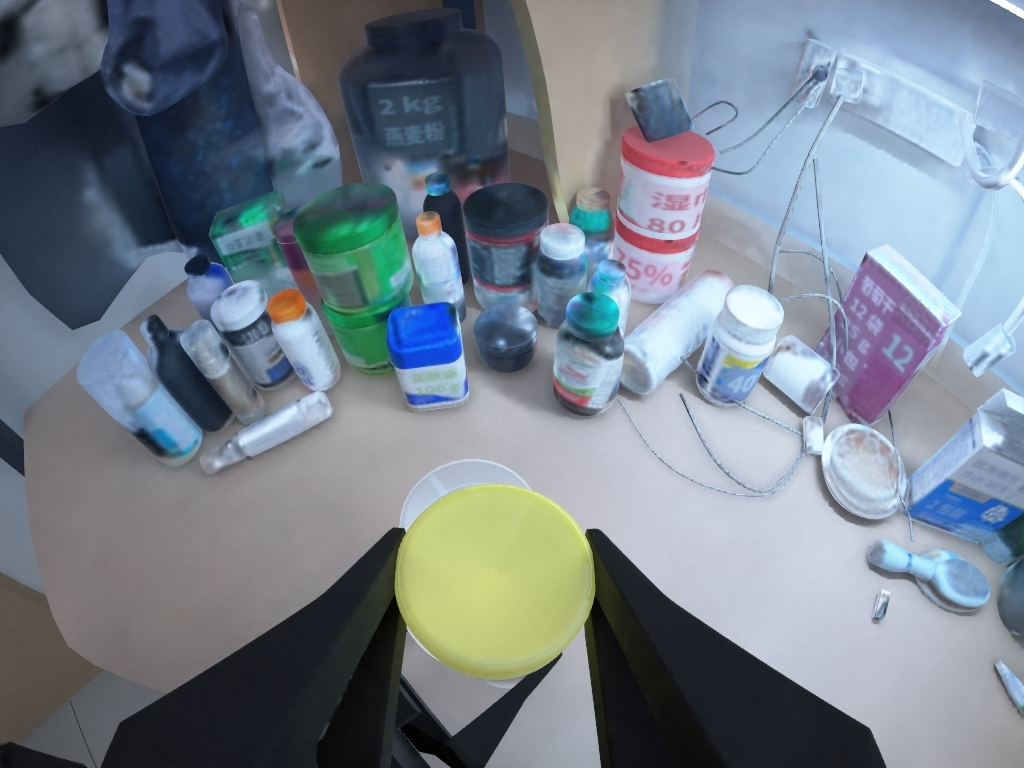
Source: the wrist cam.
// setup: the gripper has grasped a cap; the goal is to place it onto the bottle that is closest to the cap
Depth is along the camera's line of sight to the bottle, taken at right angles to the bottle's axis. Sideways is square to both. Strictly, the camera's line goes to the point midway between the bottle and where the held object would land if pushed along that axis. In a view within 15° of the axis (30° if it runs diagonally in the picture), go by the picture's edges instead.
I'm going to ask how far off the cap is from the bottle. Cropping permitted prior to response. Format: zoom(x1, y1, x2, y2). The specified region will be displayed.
zoom(280, 218, 830, 768)
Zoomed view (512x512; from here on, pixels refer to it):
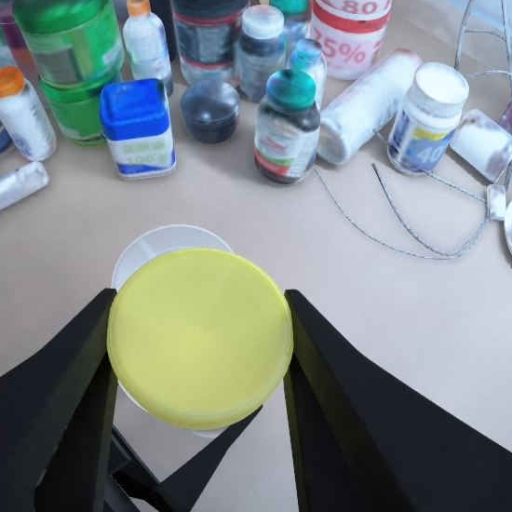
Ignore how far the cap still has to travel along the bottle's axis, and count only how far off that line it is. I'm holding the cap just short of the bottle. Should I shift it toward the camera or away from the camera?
I should shift it away from the camera.
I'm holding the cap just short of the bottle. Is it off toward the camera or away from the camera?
It's off toward the camera.
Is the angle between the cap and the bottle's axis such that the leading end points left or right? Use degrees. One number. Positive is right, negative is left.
-5
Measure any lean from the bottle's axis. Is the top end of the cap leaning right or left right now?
Right
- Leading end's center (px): (200, 348)
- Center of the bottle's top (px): (175, 281)
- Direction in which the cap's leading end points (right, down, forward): [-0.03, 0.64, 0.77]
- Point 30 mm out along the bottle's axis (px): (157, 231)
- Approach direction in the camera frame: [0.06, 0.61, 0.79]
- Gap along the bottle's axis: 4.2 mm
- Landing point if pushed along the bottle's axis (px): (201, 352)
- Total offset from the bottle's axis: 21.6 mm
